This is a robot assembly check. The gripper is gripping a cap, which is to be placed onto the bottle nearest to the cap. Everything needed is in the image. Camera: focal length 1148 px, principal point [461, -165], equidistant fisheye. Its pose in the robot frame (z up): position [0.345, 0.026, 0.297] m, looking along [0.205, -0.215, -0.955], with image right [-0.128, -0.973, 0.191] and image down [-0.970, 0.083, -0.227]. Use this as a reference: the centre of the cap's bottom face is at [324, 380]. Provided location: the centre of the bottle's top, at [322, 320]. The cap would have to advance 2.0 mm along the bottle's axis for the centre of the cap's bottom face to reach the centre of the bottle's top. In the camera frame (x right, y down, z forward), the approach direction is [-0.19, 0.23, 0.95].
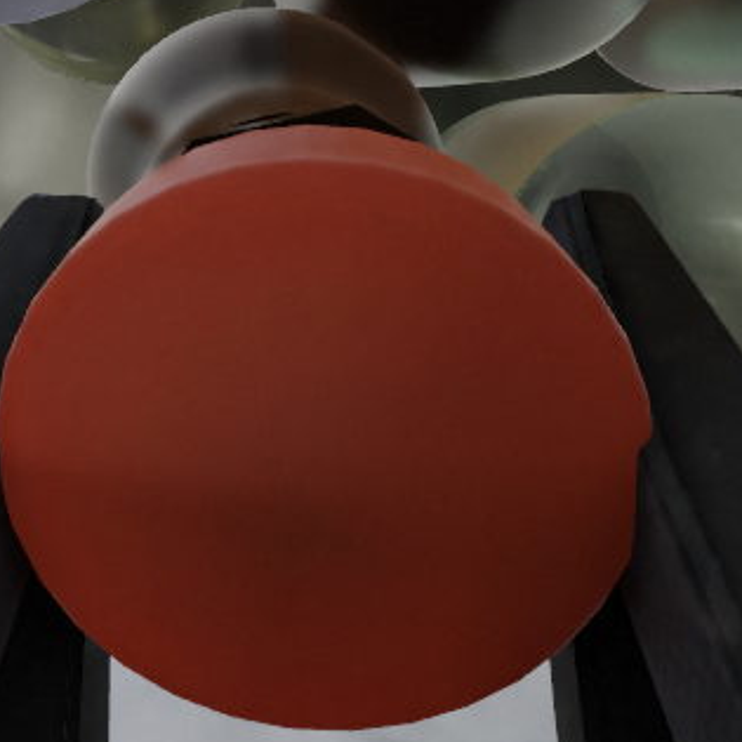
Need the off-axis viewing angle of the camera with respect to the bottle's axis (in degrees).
12
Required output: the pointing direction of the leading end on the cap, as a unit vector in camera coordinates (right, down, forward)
[-0.13, 0.11, 0.99]
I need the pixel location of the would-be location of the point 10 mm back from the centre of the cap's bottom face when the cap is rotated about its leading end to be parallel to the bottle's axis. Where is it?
[340, 430]
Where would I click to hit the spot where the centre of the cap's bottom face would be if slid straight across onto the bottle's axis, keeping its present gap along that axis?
[325, 326]
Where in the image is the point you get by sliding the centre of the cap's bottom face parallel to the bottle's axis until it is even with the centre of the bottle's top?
[321, 372]
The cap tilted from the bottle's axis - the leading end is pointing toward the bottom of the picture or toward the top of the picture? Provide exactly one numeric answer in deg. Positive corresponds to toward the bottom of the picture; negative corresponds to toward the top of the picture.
-7
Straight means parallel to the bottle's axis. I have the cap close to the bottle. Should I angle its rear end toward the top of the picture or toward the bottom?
Top
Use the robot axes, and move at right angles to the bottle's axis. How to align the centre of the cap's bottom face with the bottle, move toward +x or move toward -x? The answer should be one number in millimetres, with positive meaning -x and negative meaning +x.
-3.1
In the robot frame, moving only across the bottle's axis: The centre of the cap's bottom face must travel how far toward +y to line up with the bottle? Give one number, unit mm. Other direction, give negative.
-0.5
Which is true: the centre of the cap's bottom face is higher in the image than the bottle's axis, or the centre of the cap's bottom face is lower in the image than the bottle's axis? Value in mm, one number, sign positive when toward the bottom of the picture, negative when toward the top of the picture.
3.2
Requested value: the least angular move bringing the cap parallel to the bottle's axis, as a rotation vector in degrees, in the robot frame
[5, 6, 0]
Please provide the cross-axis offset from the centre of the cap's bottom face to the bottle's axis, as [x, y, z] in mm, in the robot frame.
[3.1, -0.5, 0.0]
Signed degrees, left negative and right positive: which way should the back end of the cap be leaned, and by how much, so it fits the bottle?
+4°
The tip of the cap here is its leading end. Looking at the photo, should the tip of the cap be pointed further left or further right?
It should be pointed further left.
